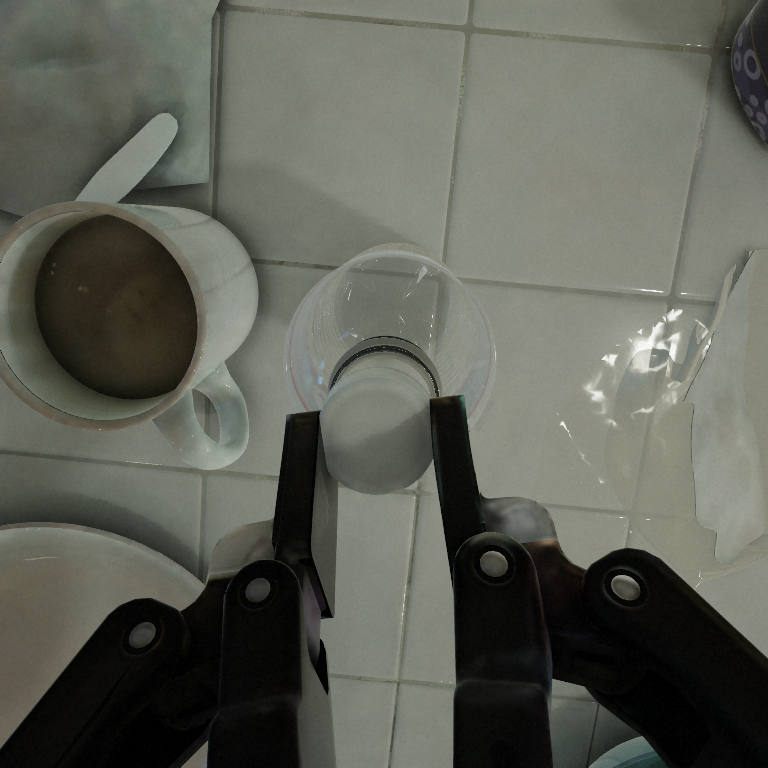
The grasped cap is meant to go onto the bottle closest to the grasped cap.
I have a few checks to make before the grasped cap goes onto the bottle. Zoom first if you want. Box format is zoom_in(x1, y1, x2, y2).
zoom_in(280, 240, 540, 500)
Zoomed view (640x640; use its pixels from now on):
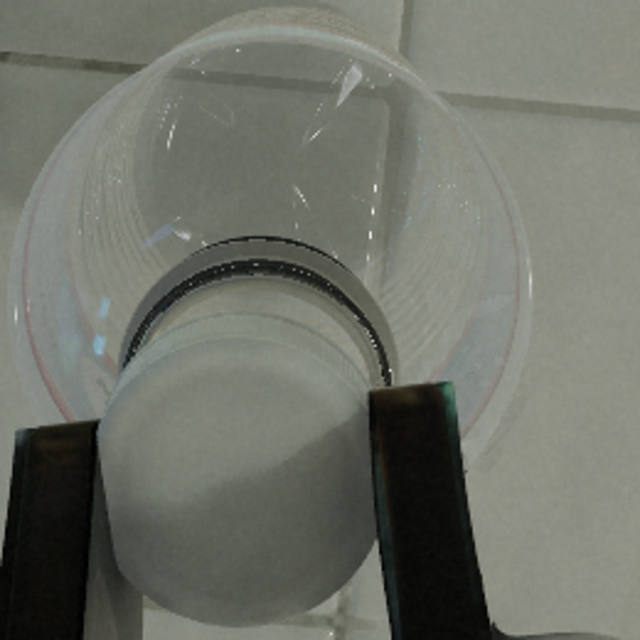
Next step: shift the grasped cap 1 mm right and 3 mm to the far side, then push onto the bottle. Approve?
No. That move goes the wrong way. Shift the grasped cap 1 mm right and 3 mm to the near side. Then guide it straight on.
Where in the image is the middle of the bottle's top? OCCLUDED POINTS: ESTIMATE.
[254, 407]
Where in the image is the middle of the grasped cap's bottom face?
[242, 450]
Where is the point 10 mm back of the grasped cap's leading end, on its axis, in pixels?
[238, 479]
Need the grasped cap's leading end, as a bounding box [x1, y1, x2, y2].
[100, 309, 386, 587]
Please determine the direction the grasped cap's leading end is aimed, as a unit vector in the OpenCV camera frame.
[0.03, -0.19, 0.98]
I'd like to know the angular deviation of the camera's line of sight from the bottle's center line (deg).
15 degrees
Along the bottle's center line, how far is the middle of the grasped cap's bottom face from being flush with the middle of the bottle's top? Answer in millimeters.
Hard to tell when looking along the axis: roughly 0 to 9 mm. A look from the side would help.
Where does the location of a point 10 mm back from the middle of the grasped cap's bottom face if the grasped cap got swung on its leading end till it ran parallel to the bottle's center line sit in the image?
[238, 483]
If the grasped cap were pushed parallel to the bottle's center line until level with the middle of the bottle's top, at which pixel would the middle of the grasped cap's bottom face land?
[244, 438]
